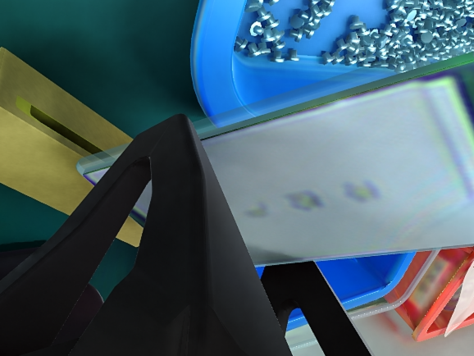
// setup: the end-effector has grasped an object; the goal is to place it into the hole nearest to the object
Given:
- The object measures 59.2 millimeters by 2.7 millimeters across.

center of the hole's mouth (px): (108, 159)
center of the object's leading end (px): (140, 223)
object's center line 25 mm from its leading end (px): (204, 211)
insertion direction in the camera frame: [-0.83, 0.33, 0.45]
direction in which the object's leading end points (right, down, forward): [-0.80, 0.18, 0.58]
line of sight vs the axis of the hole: 53°
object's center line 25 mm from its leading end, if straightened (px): (208, 198)
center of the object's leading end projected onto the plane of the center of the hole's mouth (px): (131, 227)
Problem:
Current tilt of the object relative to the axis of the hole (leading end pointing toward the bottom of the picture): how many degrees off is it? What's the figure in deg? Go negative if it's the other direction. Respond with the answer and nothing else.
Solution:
-7
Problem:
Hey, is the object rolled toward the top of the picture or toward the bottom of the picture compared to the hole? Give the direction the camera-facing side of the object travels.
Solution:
up
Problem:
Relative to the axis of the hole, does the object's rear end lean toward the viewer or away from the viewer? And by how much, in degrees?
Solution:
9° toward
